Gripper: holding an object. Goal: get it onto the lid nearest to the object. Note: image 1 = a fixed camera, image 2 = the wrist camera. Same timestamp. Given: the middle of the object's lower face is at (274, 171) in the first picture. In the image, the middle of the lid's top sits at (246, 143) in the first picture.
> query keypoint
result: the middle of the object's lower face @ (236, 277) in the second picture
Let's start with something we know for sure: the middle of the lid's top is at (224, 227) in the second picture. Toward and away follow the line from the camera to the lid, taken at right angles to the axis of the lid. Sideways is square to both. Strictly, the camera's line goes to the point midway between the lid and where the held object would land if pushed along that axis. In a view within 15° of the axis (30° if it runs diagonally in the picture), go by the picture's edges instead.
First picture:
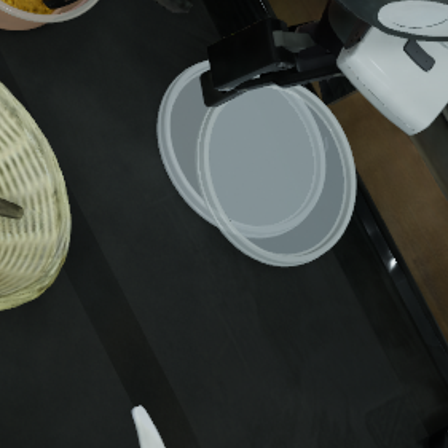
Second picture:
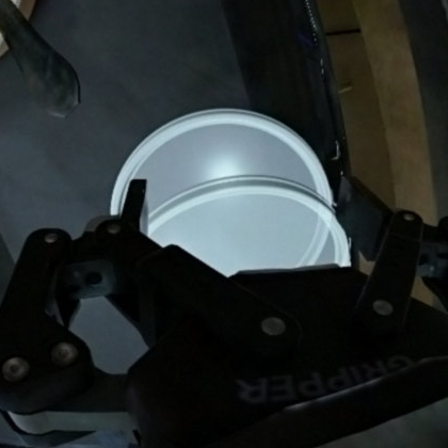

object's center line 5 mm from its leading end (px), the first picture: (278, 169)
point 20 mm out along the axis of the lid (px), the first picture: (263, 131)
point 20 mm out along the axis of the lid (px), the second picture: (228, 246)
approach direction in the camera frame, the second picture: [0.03, -0.25, 0.97]
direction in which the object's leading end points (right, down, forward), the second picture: [-0.02, -0.40, 0.92]
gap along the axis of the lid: 11 mm
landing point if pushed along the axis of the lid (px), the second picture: (234, 265)
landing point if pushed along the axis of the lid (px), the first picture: (264, 178)
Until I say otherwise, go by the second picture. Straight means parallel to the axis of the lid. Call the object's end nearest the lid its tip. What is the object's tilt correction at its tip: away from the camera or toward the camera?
The tip needs 10° away from the camera.
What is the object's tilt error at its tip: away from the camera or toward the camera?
The tip is off by 10° toward the camera.
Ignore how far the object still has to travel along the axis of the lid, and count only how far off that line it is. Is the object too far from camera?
Yes
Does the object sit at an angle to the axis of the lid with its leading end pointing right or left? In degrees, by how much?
left, 1°
